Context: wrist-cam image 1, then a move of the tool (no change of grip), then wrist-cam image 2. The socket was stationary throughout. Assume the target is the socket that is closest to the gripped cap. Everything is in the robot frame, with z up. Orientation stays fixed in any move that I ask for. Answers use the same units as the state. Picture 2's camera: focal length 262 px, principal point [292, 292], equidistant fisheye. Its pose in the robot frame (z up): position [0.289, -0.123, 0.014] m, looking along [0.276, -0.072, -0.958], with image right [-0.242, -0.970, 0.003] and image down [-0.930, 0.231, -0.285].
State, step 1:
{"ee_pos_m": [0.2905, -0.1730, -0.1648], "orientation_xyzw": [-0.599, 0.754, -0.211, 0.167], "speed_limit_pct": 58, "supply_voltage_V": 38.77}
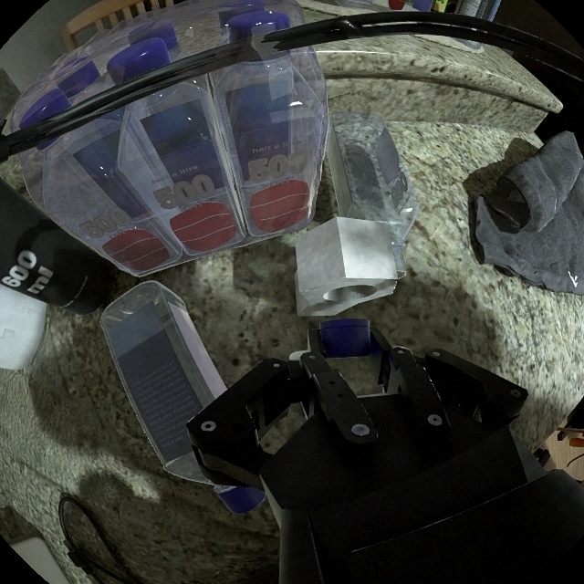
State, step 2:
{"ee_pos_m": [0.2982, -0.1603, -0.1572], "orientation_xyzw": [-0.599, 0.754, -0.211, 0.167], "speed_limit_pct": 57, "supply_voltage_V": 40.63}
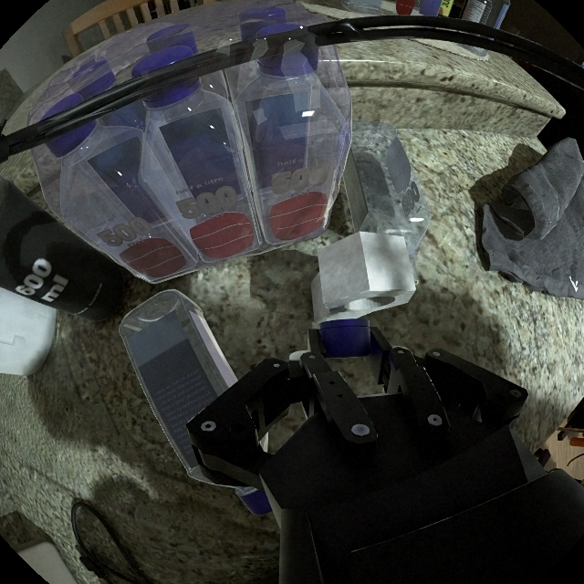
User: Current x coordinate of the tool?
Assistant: 0.2982
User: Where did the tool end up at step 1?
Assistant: [0.2905, -0.1730, -0.1648]
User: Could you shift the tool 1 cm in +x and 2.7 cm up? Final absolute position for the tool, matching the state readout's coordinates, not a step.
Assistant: [0.3082, -0.1603, -0.1302]
